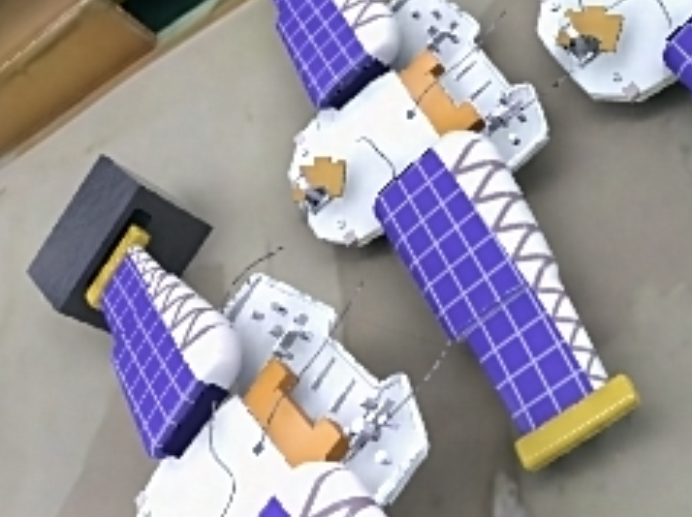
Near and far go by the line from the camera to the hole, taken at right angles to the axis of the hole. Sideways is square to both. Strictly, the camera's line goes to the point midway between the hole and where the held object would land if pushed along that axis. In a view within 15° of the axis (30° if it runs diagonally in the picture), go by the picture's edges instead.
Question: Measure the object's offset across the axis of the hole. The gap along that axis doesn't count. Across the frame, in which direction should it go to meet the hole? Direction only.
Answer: right
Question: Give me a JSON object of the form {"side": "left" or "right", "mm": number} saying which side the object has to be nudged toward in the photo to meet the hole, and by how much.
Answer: {"side": "right", "mm": 5.4}
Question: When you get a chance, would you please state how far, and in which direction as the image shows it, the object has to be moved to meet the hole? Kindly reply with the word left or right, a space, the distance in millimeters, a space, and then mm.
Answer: right 5.4 mm
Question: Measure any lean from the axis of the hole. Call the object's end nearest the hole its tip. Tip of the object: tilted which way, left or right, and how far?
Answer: 5° to the right
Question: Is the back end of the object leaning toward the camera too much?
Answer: Yes
